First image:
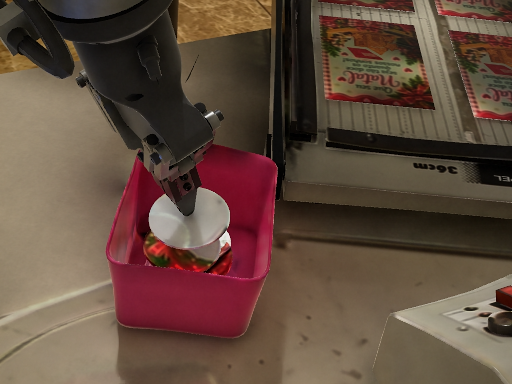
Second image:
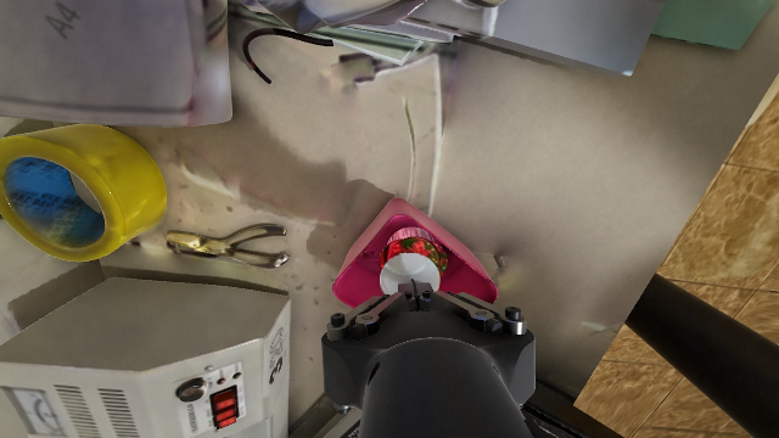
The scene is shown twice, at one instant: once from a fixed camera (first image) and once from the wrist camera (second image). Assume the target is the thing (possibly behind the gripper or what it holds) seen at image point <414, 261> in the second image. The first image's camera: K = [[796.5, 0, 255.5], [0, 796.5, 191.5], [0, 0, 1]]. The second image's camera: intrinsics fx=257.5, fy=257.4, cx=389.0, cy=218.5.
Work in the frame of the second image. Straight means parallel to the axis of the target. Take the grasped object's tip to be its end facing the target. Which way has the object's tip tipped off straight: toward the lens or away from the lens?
Away from the lens, by 8°.
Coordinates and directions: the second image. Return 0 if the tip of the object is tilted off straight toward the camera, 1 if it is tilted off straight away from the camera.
1
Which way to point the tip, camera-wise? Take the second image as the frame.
Toward the camera.
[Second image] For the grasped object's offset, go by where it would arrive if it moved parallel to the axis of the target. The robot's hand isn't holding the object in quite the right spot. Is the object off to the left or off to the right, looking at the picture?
It's off to the left.
